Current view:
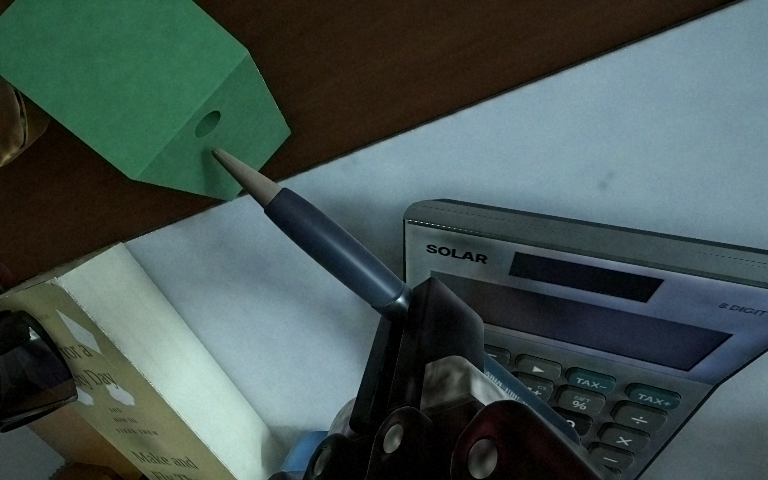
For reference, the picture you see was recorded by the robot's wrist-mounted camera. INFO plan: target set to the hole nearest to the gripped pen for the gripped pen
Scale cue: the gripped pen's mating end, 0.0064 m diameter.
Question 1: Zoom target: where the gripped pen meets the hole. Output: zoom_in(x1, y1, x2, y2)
zoom_in(140, 70, 310, 240)
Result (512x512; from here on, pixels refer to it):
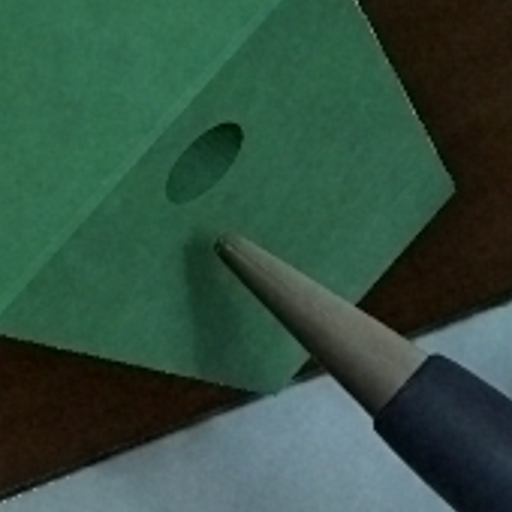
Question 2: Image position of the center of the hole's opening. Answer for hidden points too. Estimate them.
(205, 163)
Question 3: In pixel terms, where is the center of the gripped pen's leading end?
(218, 237)
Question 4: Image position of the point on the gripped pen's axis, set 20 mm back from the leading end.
(435, 419)
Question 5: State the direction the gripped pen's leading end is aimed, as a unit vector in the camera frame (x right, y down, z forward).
[-0.71, -0.64, -0.29]
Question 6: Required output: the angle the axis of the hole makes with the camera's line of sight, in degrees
67°
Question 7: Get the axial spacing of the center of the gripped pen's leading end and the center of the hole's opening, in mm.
3 mm
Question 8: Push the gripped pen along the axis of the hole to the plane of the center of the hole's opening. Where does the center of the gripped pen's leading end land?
(185, 209)
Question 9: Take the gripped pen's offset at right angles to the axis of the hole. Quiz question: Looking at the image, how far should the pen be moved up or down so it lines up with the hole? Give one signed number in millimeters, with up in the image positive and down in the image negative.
+3 mm
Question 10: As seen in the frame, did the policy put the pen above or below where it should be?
Below
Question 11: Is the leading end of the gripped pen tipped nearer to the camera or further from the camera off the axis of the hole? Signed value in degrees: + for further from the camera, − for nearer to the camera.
-10
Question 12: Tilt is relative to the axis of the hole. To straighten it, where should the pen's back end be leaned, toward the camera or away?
It should be leaned toward the camera.
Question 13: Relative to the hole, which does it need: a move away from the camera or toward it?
toward
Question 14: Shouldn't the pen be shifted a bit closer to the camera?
Yes
